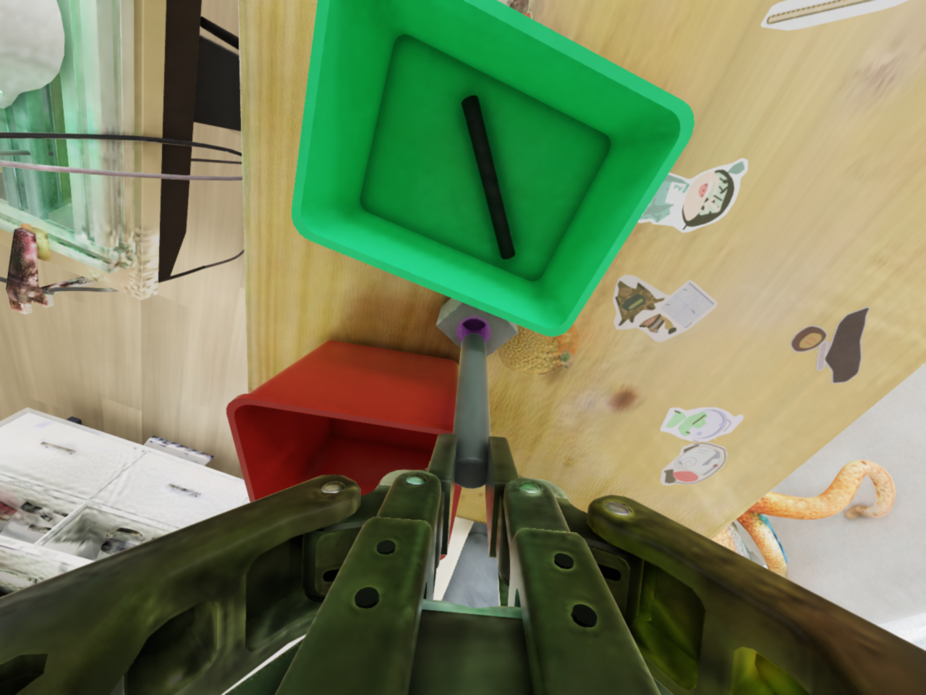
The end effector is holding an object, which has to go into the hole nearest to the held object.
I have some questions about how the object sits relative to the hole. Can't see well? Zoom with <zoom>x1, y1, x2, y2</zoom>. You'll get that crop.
<zoom>420, 300, 520, 400</zoom>
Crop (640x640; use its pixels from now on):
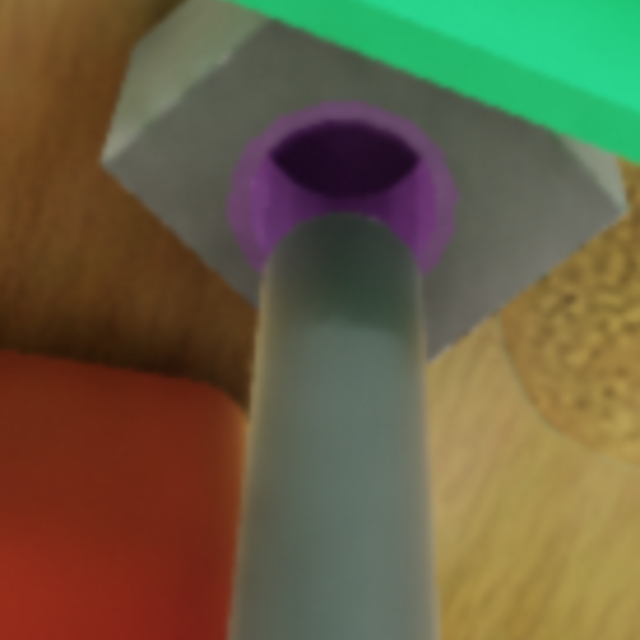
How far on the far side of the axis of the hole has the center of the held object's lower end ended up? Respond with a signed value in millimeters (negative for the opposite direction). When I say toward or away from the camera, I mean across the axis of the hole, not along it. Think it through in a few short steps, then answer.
Leading end at [342, 276], hole at [342, 206]
Gap along the axis ≈ 8.2 mm
Pushed straight in, it lands at [343, 239]
Its miss has a component of 32.8 px away from the camera
Scale that way ≈ 8.57 px/mm
Offset = 32.8 / 8.57 = 3.8 mm
Final answer: 3.8
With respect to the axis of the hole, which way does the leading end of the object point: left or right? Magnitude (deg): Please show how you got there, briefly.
Leading end at [342, 276]
50 mm back along its center line: [335, 557]
If it were straight, that would be at [329, 569]
The difference has a component of 5.3 px right
At about 12.58 px/mm, that's 5.3 / 12.58 = 0.4 mm
Its tail end leans asin(0.4 / 50) = 0° that way
Final answer: 0 degrees
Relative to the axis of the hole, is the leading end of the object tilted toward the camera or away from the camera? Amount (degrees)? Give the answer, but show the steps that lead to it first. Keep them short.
Leading end at [342, 276]
50 mm back along its center line: [335, 557]
If it were straight, that would be at [329, 569]
The difference has a component of 11.7 px toward the camera
At about 10.18 px/mm, that's 11.7 / 10.18 = 1.1 mm
Its tail end leans asin(1.1 / 50) = 1° that way, so its leading end points away from the camera
Final answer: Away, 1 degree
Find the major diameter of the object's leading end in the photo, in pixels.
157 px
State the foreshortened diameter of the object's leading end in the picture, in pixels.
137 px
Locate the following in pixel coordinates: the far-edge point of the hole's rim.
[339, 290]
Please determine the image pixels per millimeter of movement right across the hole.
9.7
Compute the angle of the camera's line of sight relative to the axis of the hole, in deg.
26 degrees
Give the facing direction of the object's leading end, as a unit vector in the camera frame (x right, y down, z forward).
[0.04, -0.46, 0.89]
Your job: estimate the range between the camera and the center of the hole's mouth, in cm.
21.5 cm
